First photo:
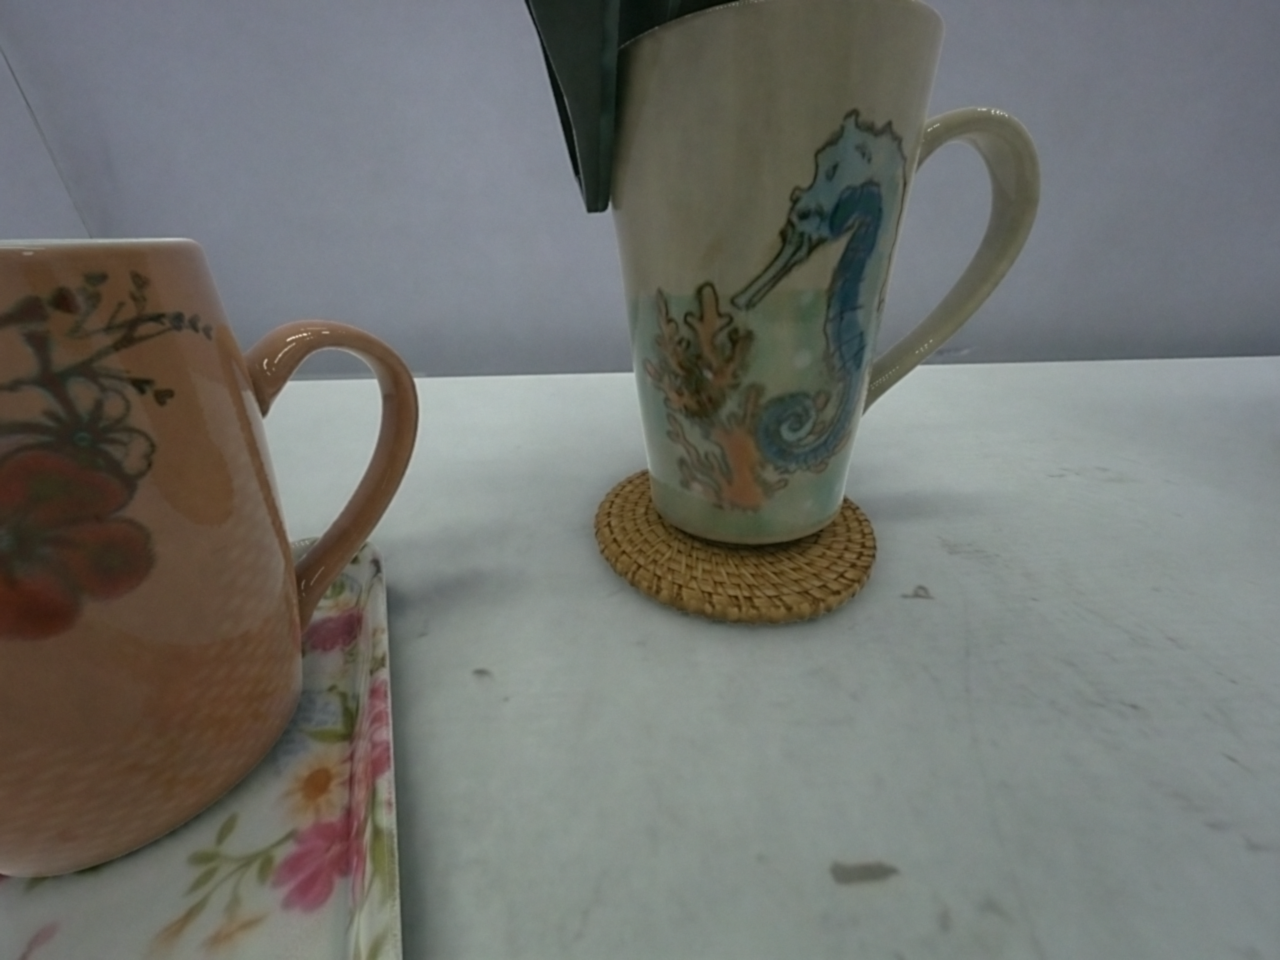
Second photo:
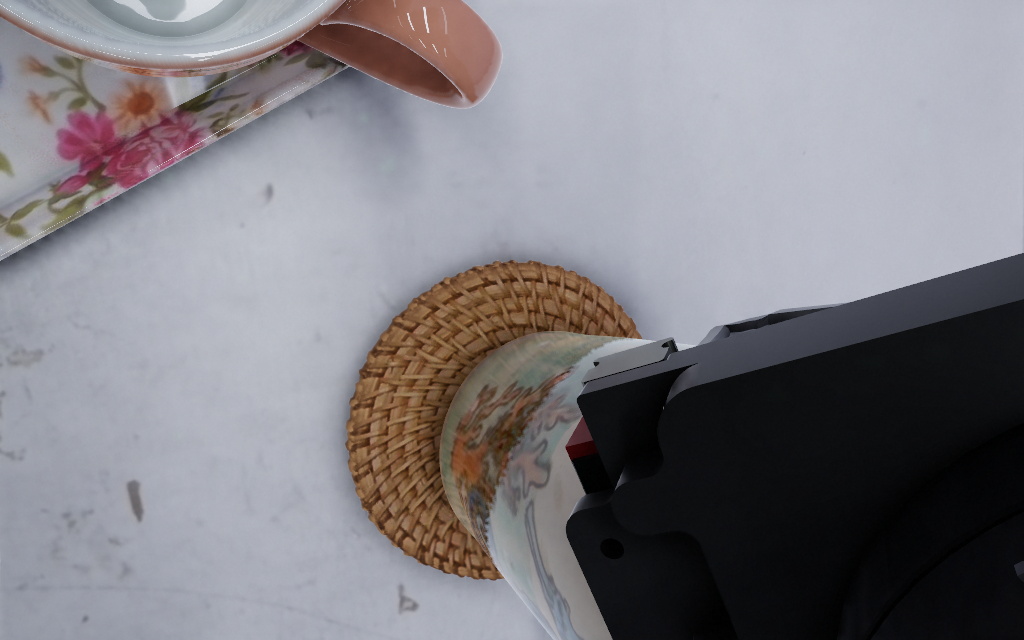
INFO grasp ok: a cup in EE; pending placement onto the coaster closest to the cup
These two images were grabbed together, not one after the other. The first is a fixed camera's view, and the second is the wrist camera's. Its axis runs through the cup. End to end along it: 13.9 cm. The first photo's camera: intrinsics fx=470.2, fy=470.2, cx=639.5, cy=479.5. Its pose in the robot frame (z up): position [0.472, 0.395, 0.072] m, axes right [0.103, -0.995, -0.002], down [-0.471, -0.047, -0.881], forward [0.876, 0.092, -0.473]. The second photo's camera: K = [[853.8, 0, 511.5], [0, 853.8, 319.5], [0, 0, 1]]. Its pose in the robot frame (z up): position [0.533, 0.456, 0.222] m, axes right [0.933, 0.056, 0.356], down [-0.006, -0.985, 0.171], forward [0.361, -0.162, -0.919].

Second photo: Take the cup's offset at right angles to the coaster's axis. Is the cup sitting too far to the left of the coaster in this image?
No
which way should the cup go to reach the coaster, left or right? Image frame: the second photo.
left
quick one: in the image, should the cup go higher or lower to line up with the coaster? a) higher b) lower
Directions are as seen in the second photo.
a
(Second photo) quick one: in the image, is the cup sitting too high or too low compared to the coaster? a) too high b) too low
b
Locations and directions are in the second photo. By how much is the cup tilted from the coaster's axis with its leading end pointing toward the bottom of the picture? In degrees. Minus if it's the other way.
4
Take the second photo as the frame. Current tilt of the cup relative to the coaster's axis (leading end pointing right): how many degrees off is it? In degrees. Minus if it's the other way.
-2
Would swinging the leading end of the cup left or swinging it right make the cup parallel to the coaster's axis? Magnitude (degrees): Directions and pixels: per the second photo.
right, 2 degrees
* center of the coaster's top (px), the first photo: (733, 513)
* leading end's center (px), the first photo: (742, 494)
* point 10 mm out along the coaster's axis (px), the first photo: (736, 491)
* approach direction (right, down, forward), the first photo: [0.00, 0.88, 0.47]
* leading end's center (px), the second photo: (547, 444)
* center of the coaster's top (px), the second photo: (515, 430)
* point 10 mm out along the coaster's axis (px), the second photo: (526, 440)
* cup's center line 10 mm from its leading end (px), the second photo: (560, 451)
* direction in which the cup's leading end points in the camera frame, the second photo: [-0.39, -0.10, 0.91]
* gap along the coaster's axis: 3 mm
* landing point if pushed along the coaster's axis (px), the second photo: (543, 441)
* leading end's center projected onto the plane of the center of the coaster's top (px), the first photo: (742, 500)
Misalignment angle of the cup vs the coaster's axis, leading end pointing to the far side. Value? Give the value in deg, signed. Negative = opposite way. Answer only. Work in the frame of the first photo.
-1
